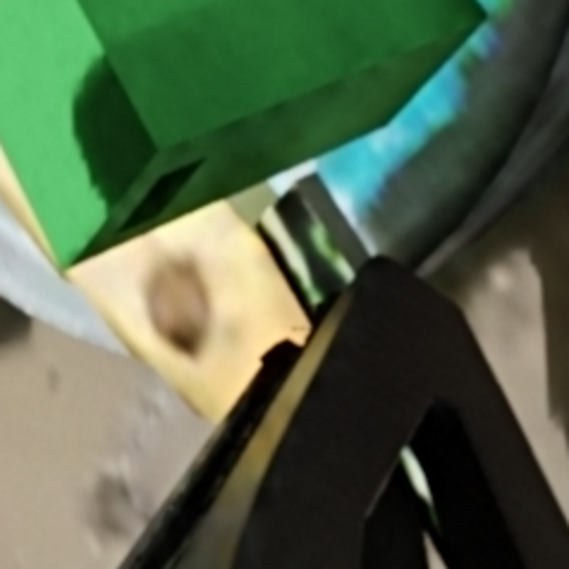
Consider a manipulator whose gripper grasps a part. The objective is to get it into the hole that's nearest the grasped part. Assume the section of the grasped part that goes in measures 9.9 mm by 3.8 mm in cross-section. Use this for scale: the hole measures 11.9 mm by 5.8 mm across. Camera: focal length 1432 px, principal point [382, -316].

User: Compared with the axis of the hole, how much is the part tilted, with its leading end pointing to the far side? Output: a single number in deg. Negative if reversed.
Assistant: 0
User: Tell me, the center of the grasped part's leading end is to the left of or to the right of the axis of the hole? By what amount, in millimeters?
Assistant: right, 11 mm
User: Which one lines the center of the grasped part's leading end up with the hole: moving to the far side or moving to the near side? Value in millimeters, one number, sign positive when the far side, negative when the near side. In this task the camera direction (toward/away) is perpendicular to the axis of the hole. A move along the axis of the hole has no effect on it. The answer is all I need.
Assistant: -11
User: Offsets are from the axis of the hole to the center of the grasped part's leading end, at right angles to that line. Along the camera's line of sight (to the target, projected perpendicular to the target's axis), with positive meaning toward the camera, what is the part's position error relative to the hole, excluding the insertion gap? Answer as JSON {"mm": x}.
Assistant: {"mm": -11}
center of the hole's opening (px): [159, 196]
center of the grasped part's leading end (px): [284, 197]
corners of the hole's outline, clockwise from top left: [160, 176], [208, 156], [159, 216], [112, 237]
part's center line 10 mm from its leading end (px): [335, 282]
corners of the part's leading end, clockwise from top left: [292, 180], [318, 168], [277, 213], [251, 226]
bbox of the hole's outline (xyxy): [112, 156, 208, 237]
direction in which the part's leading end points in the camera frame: [-0.55, -0.72, 0.43]
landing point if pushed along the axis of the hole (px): [263, 160]
